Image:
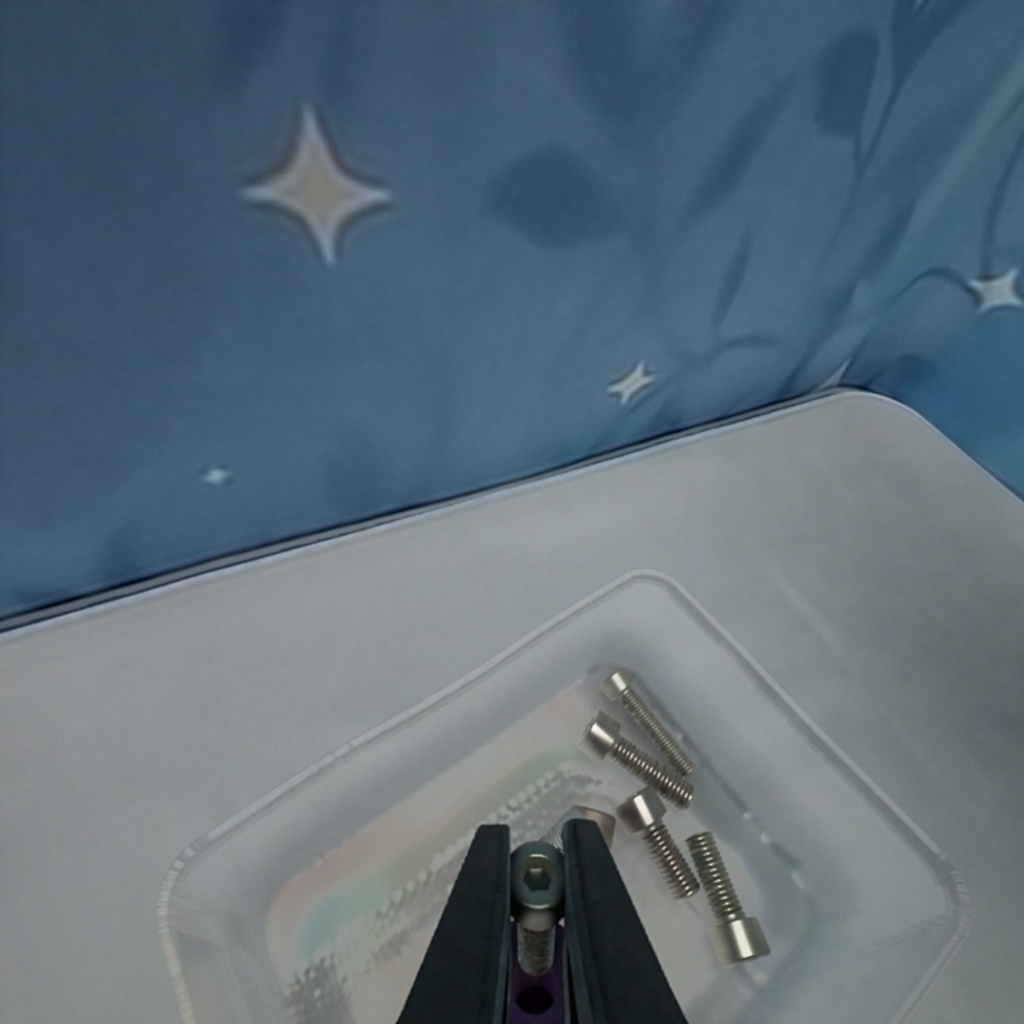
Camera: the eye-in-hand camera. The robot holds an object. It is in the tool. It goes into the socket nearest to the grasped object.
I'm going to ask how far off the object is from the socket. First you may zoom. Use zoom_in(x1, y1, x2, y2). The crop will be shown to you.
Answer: zoom_in(410, 814, 620, 1024)
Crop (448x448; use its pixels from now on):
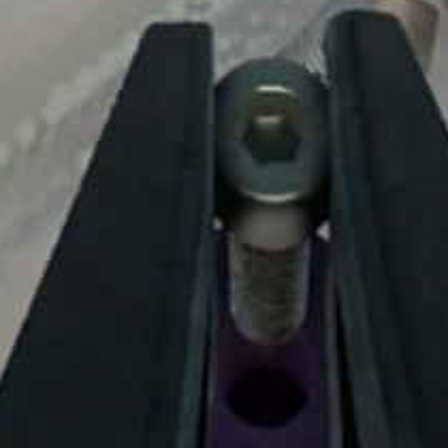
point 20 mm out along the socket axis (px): x=262, y=274
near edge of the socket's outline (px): x=266, y=428
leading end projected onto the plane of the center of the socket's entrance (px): x=268, y=334
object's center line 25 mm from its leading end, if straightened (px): x=265, y=174
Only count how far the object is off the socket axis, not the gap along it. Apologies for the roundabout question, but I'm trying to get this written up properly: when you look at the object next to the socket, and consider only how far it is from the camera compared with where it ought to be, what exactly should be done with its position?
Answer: Move it closer to the camera
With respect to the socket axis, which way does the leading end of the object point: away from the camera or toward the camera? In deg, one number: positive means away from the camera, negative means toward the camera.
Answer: -4.8
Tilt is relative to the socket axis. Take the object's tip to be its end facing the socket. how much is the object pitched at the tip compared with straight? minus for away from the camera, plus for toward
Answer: +4.8°
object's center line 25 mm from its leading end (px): x=271, y=141
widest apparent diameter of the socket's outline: 125 px
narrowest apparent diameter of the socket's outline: 100 px
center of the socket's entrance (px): x=265, y=363
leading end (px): x=268, y=304
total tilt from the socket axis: 4.9 degrees
